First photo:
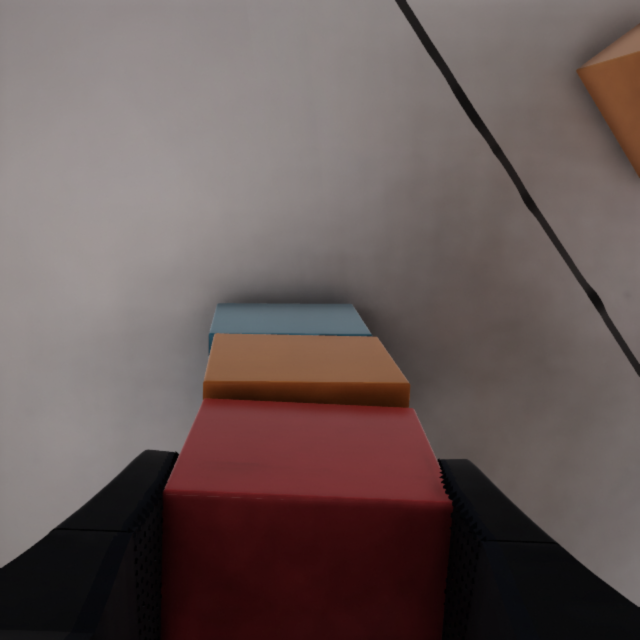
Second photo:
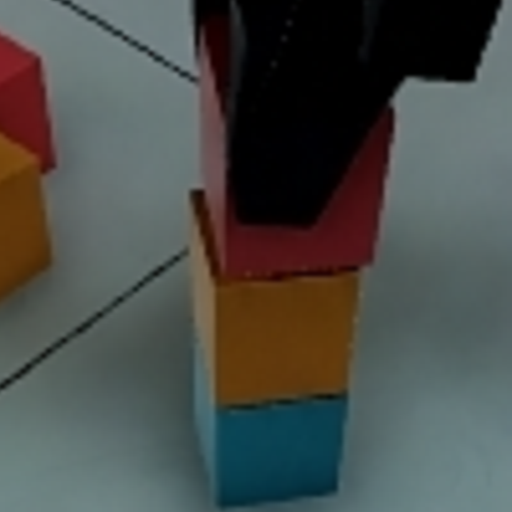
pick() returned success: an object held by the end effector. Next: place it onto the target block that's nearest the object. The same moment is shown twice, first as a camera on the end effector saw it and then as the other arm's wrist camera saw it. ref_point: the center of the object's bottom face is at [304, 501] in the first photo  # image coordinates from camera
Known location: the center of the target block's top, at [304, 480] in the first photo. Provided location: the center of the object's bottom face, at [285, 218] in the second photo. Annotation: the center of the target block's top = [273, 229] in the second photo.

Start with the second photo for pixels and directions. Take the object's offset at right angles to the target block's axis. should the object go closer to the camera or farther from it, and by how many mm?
closer to the camera, 1 mm
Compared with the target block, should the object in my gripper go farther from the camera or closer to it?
It should go closer to the camera.
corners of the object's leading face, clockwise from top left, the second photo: [200, 173], [344, 161], [373, 265], [223, 279]
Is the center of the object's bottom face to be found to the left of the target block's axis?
no
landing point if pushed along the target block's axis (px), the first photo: [303, 494]
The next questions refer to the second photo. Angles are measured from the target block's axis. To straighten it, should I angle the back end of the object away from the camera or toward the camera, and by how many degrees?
Away from the camera, 4 degrees
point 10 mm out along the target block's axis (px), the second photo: [275, 193]
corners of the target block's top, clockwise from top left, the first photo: [200, 379], [412, 382], [399, 572], [199, 574]
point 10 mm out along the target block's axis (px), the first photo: [307, 503]
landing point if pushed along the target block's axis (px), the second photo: [285, 228]
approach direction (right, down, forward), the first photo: [-0.08, -0.21, 0.97]
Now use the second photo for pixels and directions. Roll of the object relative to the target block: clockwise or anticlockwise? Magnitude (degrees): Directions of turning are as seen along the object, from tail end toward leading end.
1 degree clockwise
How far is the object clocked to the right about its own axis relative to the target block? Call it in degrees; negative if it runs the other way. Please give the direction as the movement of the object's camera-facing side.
-1
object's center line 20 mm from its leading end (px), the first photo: [303, 555]
